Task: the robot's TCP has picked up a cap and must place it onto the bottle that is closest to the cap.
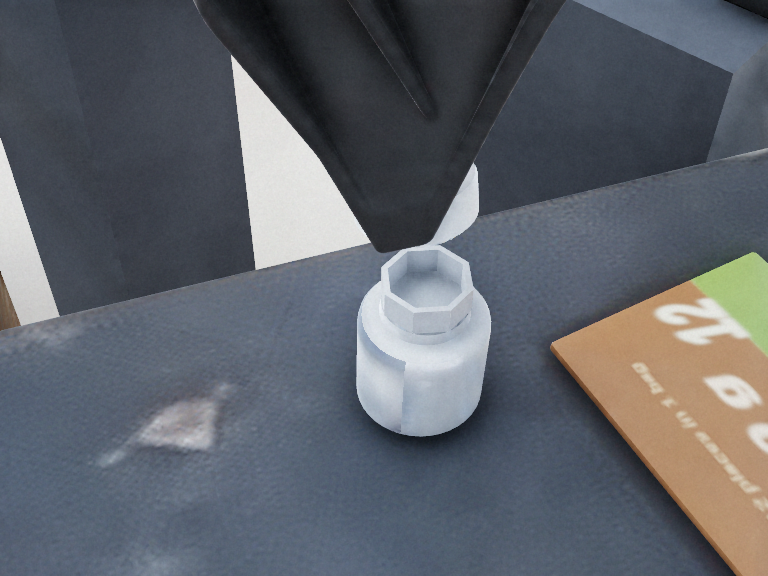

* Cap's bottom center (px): (416, 215)
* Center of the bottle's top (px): (427, 278)
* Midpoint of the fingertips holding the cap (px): (419, 203)
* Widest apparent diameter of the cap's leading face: 124 px
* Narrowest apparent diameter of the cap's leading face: 69 px
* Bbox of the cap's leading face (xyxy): [355, 182, 479, 252]
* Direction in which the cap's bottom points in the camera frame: [0.10, 0.78, 0.61]
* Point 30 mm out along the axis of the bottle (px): (432, 181)
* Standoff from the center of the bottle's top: 19.4 mm
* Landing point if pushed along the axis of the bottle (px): (413, 276)
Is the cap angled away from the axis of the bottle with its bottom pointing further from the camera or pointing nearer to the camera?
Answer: Nearer
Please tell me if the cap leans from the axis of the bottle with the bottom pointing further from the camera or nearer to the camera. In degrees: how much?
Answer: 10° nearer
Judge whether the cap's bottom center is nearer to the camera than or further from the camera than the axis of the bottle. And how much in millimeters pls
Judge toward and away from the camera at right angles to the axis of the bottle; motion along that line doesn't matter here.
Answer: 0.4 mm further
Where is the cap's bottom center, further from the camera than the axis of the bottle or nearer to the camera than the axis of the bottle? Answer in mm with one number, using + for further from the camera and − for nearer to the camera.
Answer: 0.4
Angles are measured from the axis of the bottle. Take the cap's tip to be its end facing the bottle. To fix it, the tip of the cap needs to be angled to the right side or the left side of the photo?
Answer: It needs to be angled to the left side.
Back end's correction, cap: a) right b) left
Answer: a
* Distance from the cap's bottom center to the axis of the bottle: 3.1 mm
